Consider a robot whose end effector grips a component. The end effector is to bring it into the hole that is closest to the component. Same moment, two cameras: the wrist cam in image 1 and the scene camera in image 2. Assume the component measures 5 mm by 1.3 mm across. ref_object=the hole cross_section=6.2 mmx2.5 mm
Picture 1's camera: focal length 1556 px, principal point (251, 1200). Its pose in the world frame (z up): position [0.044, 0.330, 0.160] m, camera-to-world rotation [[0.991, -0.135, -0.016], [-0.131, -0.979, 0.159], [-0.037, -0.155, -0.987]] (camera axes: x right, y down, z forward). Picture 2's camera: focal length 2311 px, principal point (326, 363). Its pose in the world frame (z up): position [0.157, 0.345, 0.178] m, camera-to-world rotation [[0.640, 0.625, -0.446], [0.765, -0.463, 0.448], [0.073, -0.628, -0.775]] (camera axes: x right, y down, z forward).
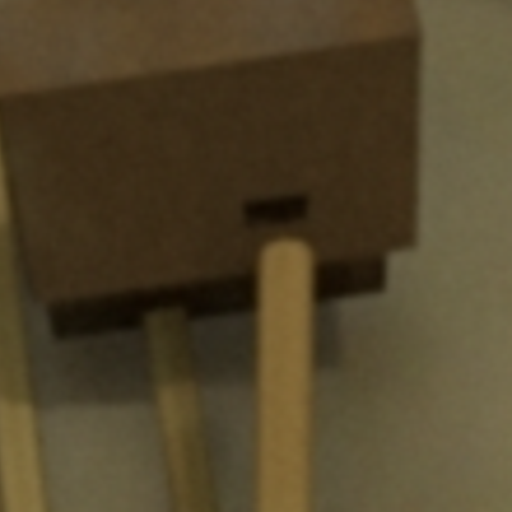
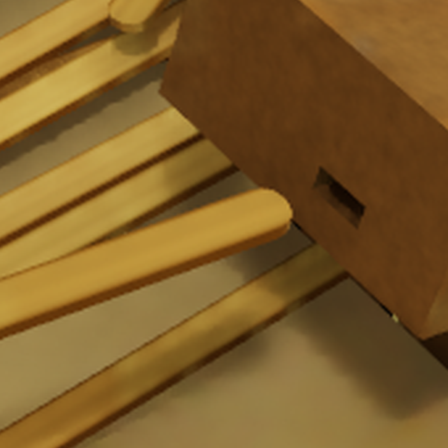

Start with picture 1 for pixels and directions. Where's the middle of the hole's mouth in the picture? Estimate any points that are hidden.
(276, 211)
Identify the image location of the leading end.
(286, 246)
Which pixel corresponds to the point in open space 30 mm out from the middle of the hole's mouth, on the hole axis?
(318, 421)
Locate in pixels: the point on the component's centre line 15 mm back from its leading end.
(285, 387)
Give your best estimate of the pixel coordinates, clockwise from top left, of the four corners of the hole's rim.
(242, 202), (308, 193), (309, 219), (244, 229)
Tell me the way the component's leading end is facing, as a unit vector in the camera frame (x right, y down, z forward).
[0.01, -0.98, 0.21]
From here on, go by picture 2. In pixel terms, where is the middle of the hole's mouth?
(338, 197)
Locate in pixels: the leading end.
(285, 206)
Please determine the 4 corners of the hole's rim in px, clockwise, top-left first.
(320, 165), (365, 207), (357, 229), (312, 187)
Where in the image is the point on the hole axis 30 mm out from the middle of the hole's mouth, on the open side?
(75, 275)
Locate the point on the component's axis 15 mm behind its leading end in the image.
(133, 260)
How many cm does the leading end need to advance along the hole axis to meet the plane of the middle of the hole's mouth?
0.71 cm
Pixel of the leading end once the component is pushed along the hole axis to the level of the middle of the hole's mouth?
(343, 189)
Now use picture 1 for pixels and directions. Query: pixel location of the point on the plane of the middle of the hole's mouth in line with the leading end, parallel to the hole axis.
(277, 199)
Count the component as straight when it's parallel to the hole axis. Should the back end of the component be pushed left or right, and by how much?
Right, 10°
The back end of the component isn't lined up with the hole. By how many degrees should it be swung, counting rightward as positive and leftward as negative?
+10°
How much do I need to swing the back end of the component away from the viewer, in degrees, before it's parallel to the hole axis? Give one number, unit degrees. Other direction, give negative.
-13
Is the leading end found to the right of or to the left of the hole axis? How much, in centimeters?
Right, 0.03 cm
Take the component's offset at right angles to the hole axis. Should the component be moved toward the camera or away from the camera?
away from the camera
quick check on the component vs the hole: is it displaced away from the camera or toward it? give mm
toward the camera, 1.0 mm
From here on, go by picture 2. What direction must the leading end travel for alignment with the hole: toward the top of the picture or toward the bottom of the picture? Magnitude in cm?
Down, 0.06 cm
